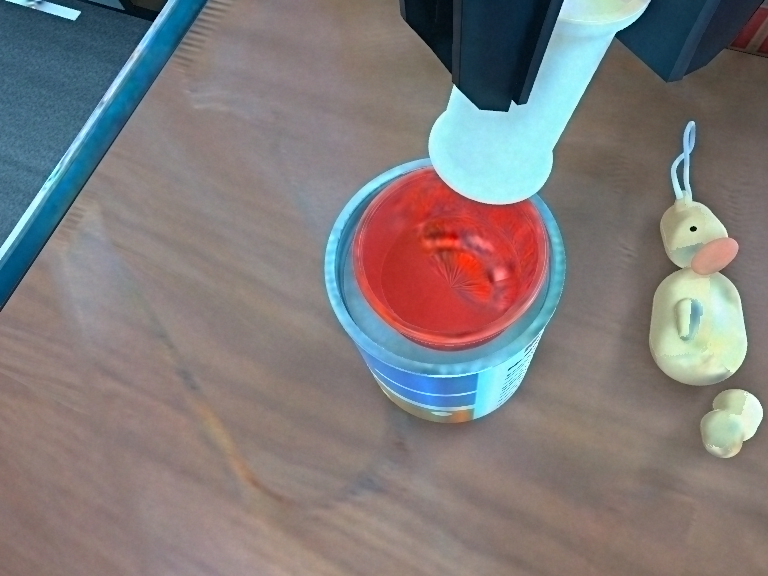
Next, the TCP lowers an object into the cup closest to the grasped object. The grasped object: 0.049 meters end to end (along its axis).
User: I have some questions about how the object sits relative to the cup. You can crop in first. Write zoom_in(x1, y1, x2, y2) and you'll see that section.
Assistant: zoom_in(328, 0, 768, 440)
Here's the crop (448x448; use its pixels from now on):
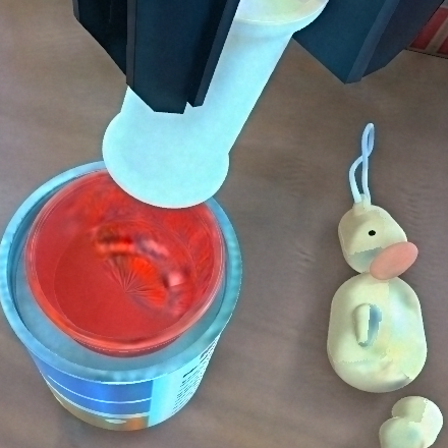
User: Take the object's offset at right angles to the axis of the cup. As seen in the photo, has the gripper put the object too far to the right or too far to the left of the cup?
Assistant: It has put it too far to the right.
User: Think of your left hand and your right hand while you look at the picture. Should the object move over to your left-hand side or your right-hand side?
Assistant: It should move over to the left-hand side.
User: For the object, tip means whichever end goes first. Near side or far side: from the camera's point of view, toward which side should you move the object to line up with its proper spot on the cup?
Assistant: Near side
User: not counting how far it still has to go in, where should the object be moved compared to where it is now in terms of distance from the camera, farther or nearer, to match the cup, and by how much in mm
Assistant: nearer, 19 mm
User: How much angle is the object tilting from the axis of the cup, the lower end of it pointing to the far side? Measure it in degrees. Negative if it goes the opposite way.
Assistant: -5
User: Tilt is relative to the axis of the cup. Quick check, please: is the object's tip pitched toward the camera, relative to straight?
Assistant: Yes
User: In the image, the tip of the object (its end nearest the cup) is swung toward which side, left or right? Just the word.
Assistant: left
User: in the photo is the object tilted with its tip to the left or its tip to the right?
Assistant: left
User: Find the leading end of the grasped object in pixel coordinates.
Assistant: (164, 156)
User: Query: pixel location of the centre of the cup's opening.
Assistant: (122, 251)
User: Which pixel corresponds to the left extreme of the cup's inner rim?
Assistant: (33, 249)
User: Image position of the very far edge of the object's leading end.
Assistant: (163, 108)
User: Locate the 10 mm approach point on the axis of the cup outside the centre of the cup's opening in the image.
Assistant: (122, 231)
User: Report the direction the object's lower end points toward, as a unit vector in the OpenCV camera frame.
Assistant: [-0.10, 0.44, 0.89]
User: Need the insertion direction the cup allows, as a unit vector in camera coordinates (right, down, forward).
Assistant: [0.12, 0.37, 0.92]
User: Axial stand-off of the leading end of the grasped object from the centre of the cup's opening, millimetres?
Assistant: 10 mm
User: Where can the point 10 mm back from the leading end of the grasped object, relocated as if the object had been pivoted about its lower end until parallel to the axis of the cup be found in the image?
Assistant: (166, 129)
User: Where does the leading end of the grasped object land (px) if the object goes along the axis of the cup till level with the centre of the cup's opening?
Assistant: (162, 180)
